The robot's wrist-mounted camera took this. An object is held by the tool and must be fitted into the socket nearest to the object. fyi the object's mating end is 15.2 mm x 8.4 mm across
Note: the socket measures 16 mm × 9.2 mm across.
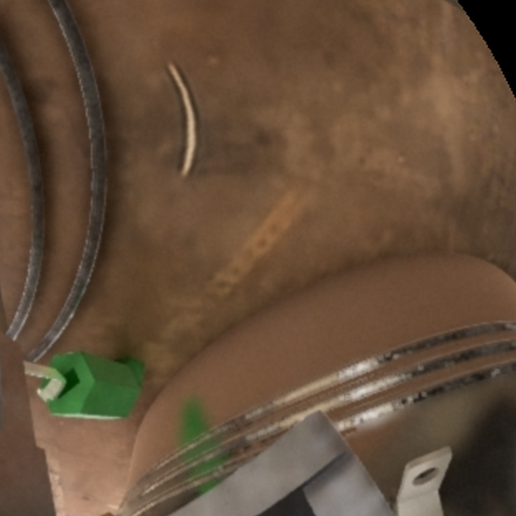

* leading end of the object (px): [57, 386]
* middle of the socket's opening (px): [65, 383]
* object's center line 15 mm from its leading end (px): [36, 382]
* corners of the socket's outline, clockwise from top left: [52, 384], [73, 366], [80, 382], [58, 399]
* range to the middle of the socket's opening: 18.6 cm
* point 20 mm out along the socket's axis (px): [38, 378]
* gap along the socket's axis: 2 mm
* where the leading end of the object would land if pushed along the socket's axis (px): [60, 387]
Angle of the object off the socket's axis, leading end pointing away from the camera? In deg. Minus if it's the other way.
0
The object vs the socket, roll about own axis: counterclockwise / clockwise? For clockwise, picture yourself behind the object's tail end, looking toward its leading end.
counterclockwise
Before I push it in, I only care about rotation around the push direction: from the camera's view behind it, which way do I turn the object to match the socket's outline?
Clockwise
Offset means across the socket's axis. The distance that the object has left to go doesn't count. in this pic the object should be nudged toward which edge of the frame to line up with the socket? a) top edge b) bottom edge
a
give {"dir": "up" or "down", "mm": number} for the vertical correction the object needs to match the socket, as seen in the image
{"dir": "up", "mm": 2}
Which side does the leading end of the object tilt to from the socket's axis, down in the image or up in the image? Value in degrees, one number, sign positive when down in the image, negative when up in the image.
1
